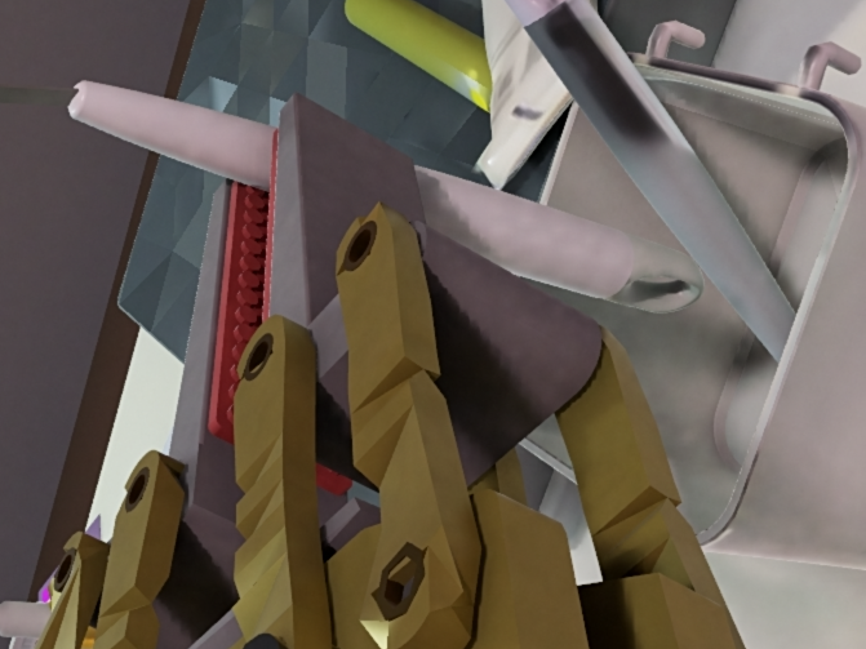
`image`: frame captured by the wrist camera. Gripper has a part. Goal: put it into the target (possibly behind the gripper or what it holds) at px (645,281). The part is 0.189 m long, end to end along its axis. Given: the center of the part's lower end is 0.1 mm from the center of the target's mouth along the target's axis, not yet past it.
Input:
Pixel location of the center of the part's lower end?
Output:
[693, 290]

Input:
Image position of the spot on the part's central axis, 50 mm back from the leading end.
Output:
[507, 233]

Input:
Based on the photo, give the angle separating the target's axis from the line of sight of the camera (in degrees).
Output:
44 degrees

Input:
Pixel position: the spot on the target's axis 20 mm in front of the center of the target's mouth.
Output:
[574, 264]

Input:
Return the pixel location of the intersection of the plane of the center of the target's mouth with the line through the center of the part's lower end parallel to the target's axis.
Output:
[693, 290]

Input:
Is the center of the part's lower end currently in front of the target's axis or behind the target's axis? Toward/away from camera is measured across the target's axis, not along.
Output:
In front

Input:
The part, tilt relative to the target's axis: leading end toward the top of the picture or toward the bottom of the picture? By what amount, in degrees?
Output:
Down, 3 degrees

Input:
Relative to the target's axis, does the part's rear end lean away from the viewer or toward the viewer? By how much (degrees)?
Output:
Toward, 1 degree
